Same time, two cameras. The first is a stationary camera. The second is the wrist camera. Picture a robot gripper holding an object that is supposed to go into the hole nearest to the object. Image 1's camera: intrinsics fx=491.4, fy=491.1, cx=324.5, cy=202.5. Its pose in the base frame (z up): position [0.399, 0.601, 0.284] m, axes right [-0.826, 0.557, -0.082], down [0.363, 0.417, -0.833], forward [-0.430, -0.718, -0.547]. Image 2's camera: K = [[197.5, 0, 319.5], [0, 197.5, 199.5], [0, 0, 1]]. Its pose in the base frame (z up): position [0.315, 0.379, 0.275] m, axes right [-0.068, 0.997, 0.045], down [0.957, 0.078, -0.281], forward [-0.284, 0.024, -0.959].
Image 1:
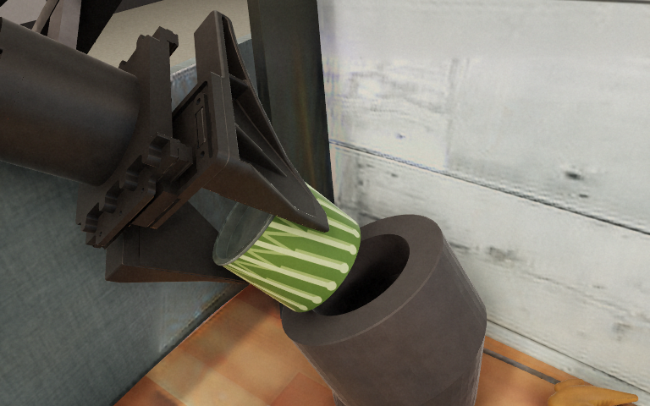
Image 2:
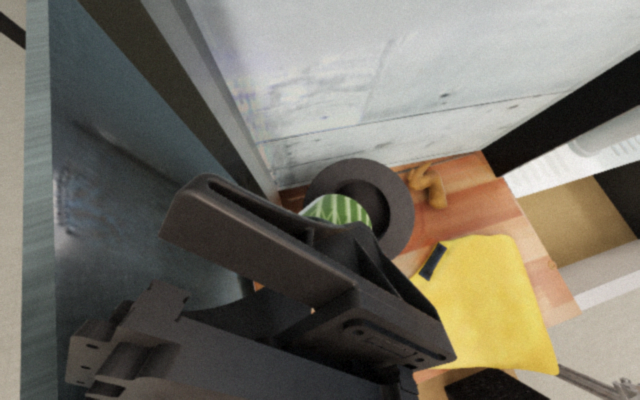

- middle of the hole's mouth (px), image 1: [357, 272]
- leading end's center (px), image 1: [322, 263]
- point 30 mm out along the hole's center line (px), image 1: [331, 234]
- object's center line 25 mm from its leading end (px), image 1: [291, 241]
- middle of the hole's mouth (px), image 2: [352, 214]
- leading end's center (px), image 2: [336, 227]
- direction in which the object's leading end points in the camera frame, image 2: [0.35, -0.31, 0.88]
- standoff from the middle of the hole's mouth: 14 mm
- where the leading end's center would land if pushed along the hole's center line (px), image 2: [340, 225]
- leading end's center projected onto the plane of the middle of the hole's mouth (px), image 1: [334, 280]

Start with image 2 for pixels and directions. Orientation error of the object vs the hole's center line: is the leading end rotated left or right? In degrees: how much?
1° right

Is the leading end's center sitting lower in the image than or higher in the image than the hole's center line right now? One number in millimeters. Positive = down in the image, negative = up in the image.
11

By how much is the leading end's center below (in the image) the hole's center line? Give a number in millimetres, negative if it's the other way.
11

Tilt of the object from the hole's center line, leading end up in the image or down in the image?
up

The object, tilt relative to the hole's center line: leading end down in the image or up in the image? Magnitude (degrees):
17° up

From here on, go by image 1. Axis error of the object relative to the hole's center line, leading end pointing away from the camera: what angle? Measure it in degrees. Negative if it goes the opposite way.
4

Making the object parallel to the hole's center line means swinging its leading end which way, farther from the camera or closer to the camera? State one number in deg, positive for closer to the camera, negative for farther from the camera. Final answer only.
4
